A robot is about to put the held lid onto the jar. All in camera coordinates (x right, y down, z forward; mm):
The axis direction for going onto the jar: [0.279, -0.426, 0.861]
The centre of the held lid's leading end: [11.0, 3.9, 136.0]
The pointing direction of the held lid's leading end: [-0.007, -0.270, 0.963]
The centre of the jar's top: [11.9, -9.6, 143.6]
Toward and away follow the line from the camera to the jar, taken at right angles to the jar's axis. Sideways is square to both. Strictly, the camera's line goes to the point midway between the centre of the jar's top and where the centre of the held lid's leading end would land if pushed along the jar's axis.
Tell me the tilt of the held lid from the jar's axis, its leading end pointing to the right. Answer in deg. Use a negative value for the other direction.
-11
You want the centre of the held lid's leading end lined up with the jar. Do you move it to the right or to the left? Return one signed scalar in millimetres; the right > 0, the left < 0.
-6
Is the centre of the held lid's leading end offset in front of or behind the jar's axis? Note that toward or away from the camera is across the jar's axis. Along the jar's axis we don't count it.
behind
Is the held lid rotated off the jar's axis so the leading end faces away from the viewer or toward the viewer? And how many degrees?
away, 16°
